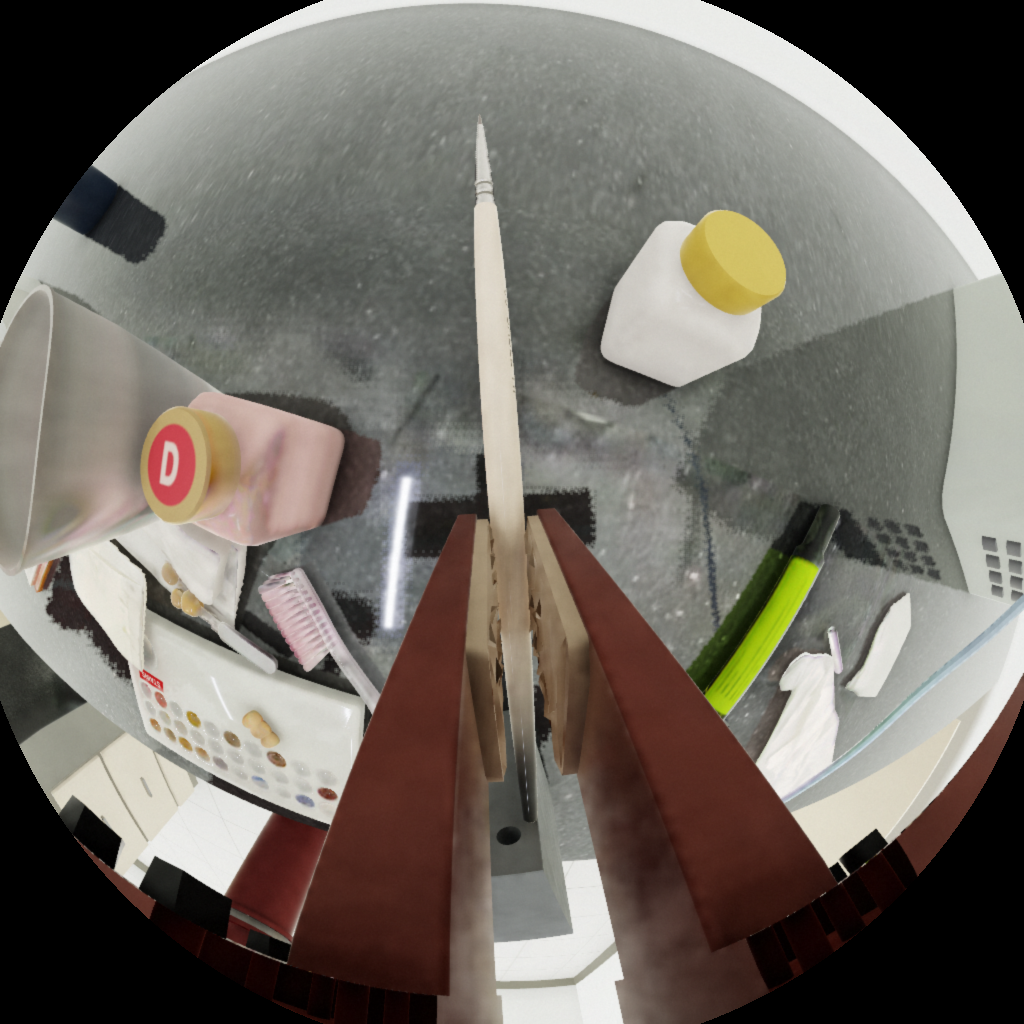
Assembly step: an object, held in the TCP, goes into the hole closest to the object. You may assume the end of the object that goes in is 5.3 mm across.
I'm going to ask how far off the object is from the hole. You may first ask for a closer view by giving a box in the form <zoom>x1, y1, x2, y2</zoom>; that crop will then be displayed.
<zoom>470, 740, 590, 860</zoom>
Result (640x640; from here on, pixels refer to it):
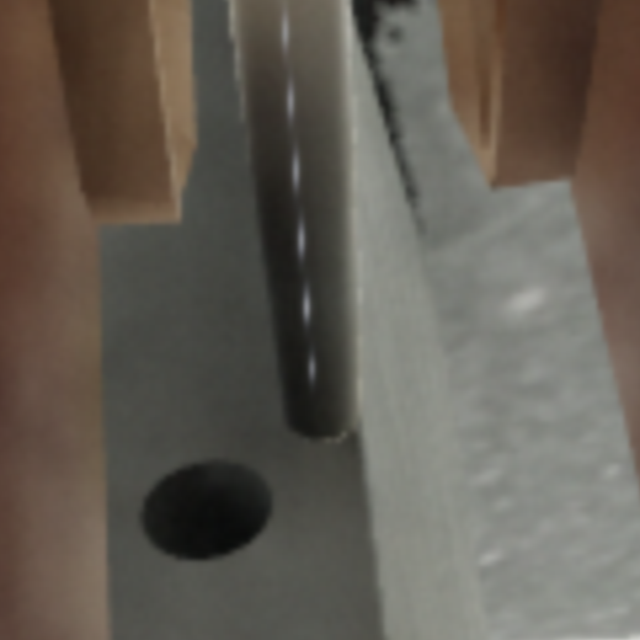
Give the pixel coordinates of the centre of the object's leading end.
[323, 426]
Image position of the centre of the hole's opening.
[206, 509]
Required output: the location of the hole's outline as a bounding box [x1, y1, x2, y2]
[141, 460, 272, 560]
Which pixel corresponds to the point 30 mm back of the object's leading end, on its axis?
[291, 30]
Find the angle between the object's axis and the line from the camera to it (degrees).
37 deg
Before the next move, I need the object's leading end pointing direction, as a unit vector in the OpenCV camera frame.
[0.07, 0.99, 0.10]
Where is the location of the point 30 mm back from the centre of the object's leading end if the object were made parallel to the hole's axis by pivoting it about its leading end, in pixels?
[180, 42]
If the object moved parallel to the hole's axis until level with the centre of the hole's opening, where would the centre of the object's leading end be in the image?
[332, 449]
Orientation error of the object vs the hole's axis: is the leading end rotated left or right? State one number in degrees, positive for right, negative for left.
-9
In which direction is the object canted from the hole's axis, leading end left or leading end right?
Left
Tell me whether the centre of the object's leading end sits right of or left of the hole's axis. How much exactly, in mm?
Right, 7.2 mm
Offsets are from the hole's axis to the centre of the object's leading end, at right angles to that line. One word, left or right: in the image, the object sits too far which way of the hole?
right
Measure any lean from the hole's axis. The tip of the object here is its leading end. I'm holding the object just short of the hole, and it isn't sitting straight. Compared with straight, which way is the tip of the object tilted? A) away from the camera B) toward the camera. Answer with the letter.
A
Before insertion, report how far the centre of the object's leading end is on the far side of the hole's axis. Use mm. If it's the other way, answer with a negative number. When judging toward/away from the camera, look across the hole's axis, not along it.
+1.1
